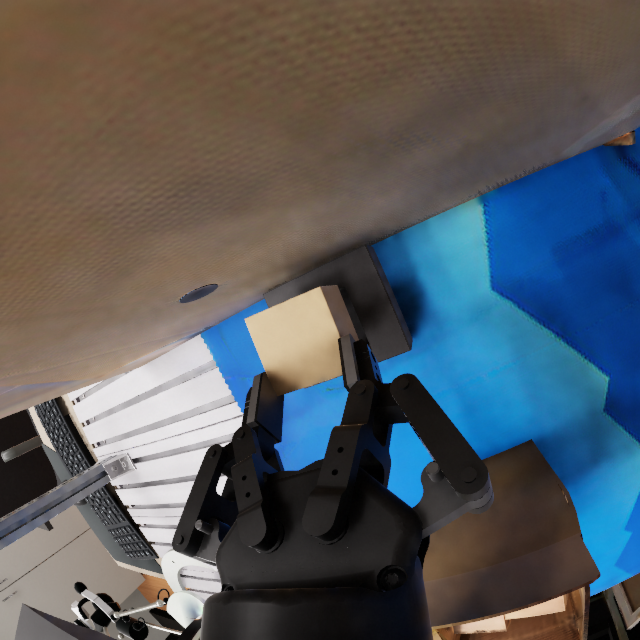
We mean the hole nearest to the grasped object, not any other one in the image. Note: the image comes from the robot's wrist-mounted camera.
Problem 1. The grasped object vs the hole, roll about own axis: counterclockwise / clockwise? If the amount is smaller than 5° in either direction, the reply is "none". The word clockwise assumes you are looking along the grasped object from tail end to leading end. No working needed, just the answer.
none
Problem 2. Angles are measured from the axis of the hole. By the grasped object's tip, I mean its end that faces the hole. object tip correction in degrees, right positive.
4
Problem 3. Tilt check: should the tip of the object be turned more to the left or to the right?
right
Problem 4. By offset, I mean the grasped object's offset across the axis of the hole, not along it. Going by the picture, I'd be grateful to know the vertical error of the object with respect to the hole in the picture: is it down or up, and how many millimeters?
Up, 3.3 mm
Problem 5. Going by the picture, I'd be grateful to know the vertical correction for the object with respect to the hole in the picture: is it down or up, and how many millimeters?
Down, 3.3 mm
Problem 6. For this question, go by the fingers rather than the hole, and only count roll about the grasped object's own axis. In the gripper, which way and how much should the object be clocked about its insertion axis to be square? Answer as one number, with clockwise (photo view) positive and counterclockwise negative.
-4°
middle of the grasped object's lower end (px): (318, 331)
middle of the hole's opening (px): (328, 330)
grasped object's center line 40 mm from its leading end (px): (301, 341)
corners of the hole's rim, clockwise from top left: (286, 312), (344, 286), (372, 350), (312, 372)
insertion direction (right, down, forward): [0.30, -0.15, 0.94]
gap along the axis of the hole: 19.0 mm
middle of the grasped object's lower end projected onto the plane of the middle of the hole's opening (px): (325, 326)
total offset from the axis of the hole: 3.7 mm
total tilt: 4°
